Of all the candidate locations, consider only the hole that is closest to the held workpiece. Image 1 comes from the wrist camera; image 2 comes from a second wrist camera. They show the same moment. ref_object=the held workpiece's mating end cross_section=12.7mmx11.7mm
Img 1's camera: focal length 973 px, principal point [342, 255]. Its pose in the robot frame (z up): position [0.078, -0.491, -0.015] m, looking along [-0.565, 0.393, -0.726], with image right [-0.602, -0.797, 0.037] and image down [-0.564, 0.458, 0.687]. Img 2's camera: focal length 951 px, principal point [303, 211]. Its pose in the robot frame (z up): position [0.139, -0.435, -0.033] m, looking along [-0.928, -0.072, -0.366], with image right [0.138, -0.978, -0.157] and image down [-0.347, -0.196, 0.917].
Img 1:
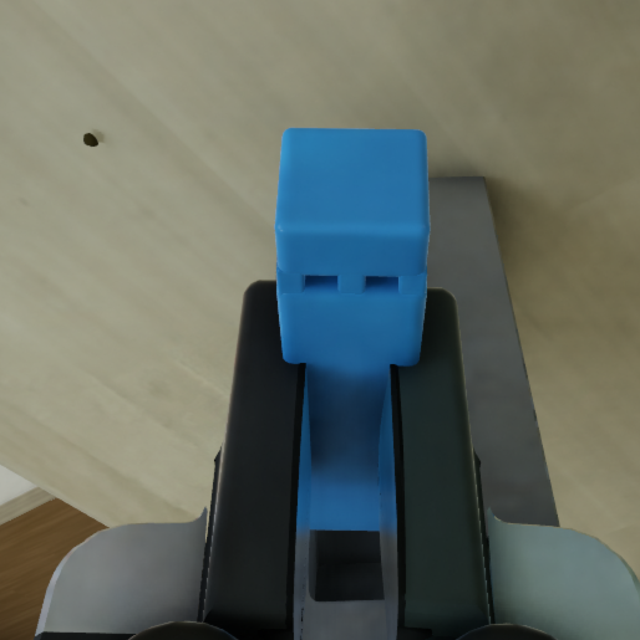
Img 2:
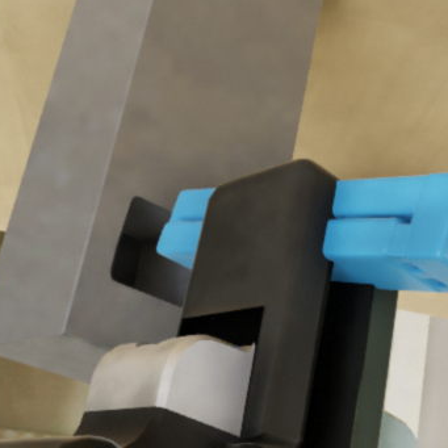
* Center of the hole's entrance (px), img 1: [370, 545]
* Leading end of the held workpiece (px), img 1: [350, 491]
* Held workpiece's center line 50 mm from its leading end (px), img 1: [355, 258]
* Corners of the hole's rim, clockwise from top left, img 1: [308, 496], [427, 492], [438, 597], [308, 602]
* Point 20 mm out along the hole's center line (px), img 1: [371, 460]
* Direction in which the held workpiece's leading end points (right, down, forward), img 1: [0.00, 0.60, 0.80]
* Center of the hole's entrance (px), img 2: [159, 251]
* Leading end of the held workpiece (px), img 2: [192, 234]
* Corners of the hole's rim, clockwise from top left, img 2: [130, 192], [205, 227], [187, 309], [108, 278]
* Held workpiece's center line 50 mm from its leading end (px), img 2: [419, 241]
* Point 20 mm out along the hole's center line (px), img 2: [231, 235]
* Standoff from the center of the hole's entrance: 12.9 mm
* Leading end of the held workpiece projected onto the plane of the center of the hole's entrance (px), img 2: [147, 245]
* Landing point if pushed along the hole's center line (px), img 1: [350, 544]
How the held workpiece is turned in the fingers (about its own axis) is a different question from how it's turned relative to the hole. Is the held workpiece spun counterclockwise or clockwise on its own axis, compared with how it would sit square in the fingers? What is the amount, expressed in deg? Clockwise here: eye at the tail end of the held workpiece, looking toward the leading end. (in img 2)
0°
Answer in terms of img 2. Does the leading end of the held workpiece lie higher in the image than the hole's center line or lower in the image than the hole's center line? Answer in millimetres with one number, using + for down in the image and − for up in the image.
-1.6
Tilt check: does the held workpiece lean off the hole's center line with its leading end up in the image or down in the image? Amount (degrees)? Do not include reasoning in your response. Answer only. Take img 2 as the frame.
Up, 9°
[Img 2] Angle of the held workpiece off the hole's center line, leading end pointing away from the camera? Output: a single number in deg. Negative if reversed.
+5
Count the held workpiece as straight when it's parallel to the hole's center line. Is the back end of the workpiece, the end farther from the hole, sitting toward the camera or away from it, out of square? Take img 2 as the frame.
Toward the camera
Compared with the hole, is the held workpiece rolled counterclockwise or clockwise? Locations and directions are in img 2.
Clockwise
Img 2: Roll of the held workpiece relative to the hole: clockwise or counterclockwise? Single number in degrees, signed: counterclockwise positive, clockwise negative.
-3
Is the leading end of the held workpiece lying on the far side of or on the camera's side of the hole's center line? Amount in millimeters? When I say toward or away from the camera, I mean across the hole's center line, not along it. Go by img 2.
Camera's side, 2.2 mm
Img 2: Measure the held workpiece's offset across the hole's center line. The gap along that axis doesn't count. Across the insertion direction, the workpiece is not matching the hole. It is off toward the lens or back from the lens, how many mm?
Toward the lens, 2.2 mm.
